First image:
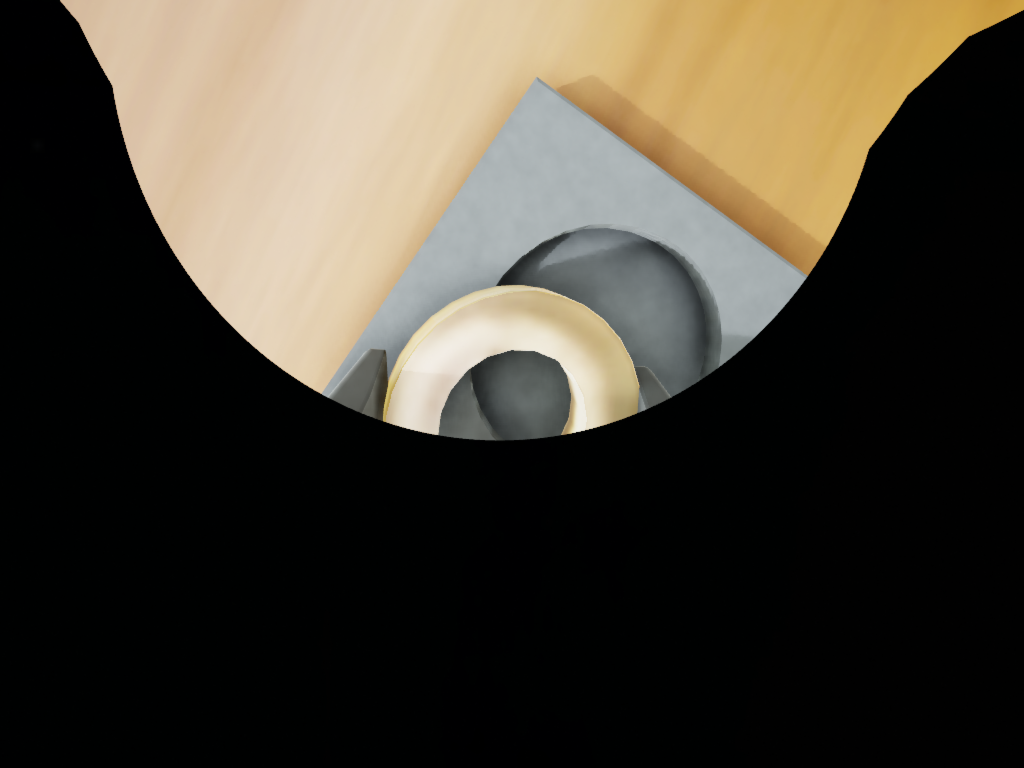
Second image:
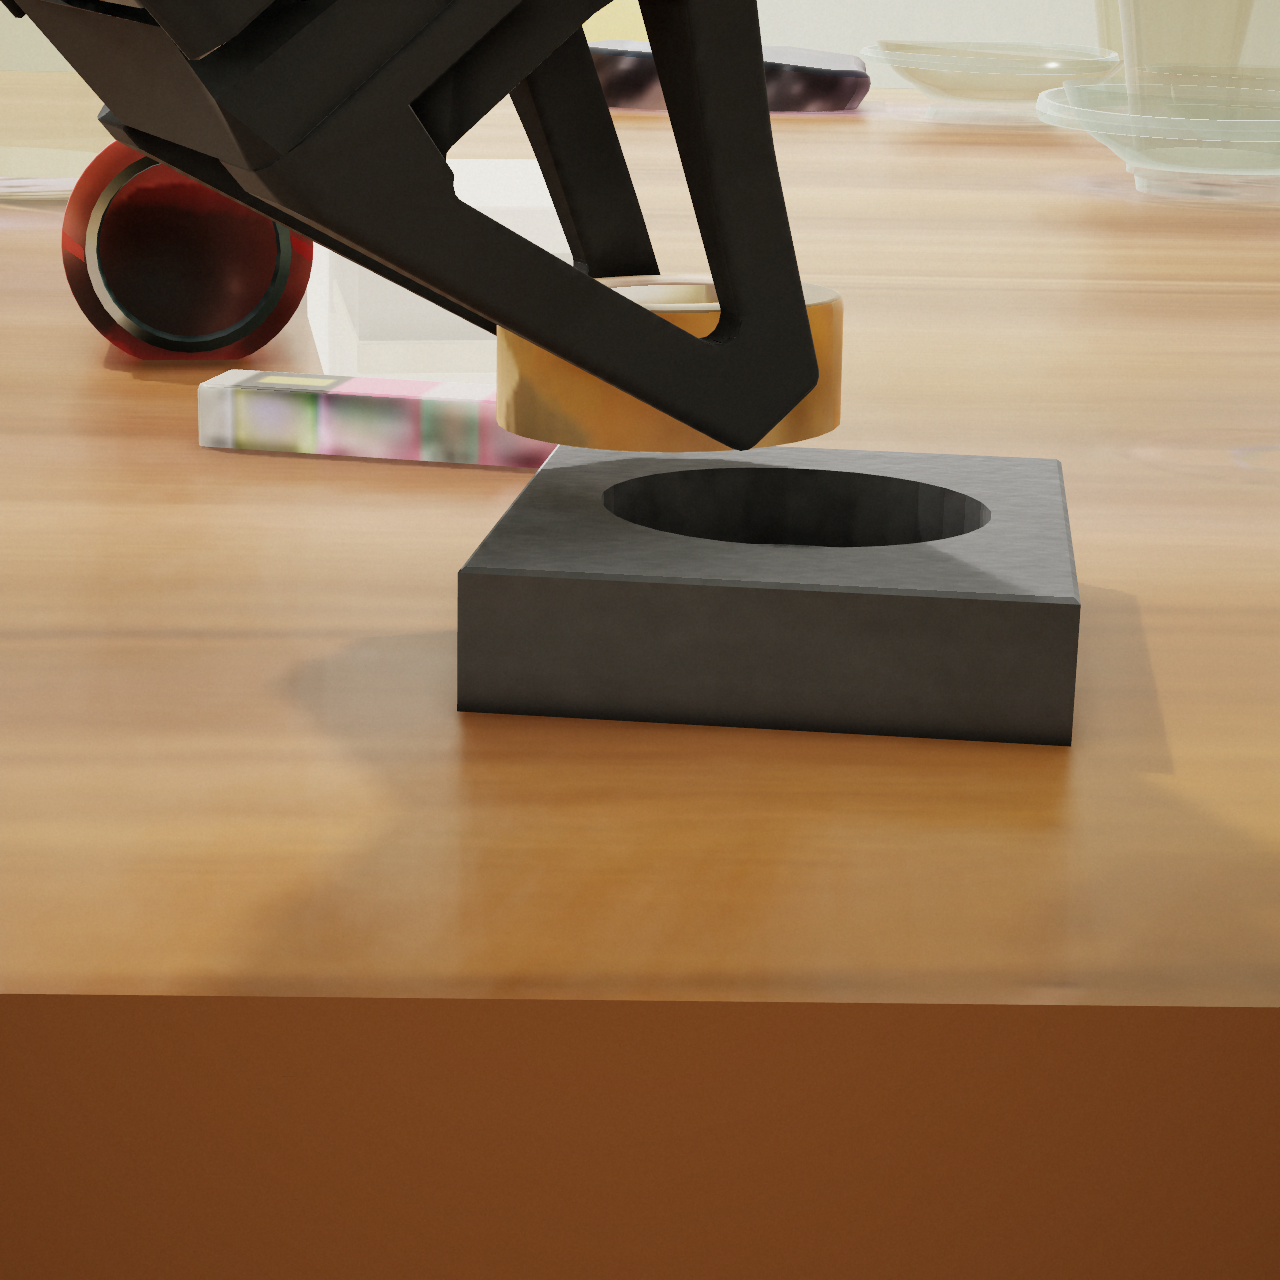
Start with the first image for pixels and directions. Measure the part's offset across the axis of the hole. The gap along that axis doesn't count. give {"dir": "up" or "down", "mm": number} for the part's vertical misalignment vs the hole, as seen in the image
{"dir": "down", "mm": 9.3}
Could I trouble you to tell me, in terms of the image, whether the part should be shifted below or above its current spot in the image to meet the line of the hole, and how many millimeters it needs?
Above, 9.3 mm
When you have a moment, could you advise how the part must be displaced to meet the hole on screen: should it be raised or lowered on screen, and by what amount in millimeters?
Raised, 9.3 mm
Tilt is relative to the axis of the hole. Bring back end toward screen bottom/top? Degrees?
Toward screen top, 1.8°
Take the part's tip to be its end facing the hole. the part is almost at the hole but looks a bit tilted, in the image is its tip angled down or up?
its tip is angled up.
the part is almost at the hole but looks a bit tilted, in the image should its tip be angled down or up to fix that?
its tip should be angled down.
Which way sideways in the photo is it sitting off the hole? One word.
left
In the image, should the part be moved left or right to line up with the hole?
Right
